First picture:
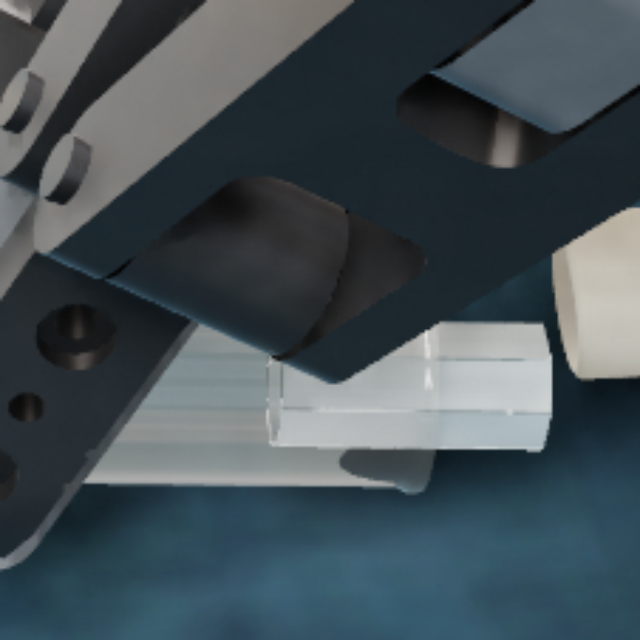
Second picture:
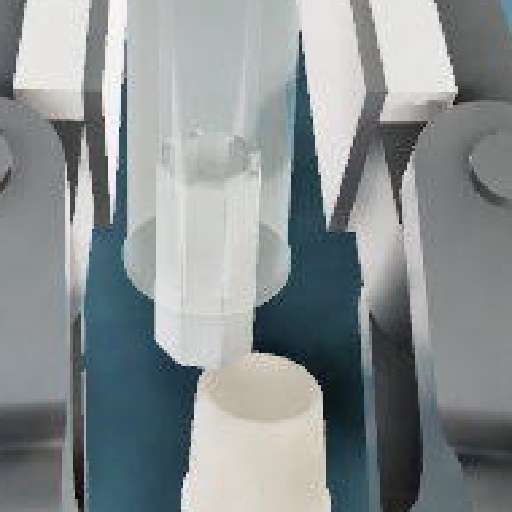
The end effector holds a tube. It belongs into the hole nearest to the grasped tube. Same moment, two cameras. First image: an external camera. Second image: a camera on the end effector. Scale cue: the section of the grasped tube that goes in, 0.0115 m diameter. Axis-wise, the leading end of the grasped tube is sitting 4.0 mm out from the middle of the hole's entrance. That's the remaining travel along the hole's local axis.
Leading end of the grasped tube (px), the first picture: [537, 386]
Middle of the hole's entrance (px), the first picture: [565, 301]
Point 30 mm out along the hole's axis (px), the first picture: [245, 341]
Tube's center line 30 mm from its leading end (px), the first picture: [213, 381]
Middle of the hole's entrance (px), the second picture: [259, 386]
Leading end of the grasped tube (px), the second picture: [204, 332]
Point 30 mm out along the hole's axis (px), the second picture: [267, 143]
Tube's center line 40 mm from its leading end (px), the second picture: [212, 33]
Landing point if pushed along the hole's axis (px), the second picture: [204, 361]
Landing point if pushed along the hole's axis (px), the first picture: [579, 381]

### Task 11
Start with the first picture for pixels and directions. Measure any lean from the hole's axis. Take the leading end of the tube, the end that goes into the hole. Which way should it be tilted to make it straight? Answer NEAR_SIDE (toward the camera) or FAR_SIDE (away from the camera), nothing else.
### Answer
NEAR_SIDE

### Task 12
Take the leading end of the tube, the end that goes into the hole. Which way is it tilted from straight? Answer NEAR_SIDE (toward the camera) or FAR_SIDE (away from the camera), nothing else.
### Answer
FAR_SIDE

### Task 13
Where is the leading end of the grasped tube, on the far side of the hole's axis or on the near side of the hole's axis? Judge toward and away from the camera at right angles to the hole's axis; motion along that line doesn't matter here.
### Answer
Near side

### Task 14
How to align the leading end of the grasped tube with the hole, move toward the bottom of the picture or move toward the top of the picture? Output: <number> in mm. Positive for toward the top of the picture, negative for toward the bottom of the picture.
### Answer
7.4

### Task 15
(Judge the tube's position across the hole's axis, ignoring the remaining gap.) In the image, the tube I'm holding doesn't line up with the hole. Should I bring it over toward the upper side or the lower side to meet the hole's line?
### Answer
upper

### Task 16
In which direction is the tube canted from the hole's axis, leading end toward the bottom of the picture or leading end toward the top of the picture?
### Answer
Down

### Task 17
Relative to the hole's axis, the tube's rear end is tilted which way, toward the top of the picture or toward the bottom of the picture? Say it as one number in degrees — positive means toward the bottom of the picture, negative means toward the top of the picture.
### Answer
-8

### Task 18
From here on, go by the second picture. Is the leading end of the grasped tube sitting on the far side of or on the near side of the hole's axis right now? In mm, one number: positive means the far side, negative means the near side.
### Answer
4.0

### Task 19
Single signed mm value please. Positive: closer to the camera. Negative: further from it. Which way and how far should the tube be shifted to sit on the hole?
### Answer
4.0
